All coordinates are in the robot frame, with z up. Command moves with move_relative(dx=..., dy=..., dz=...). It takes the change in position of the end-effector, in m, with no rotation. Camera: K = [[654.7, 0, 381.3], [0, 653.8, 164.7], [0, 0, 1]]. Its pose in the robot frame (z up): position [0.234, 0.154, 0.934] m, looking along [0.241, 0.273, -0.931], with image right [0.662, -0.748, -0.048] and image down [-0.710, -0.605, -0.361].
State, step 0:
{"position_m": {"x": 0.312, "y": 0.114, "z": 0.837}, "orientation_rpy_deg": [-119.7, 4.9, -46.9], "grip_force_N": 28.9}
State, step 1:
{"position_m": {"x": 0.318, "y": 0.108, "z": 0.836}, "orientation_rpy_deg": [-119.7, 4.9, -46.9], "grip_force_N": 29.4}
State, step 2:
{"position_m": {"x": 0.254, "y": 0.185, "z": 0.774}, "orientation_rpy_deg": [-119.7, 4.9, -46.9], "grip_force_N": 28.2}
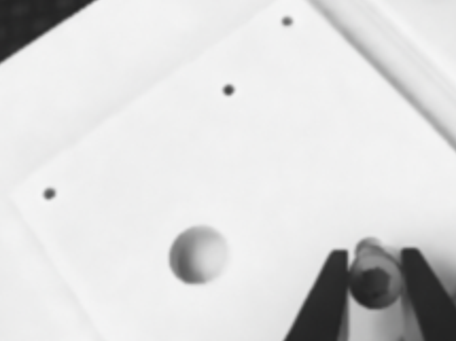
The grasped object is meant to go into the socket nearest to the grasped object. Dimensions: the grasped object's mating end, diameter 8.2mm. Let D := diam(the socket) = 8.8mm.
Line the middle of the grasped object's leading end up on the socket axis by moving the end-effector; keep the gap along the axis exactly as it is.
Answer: move_relative(dx=0.002, dy=0.002, dz=0.000)

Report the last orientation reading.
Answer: [-119.7, 4.9, -46.9]

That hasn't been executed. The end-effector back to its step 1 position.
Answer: move_relative(dx=0.064, dy=-0.077, dz=0.062)
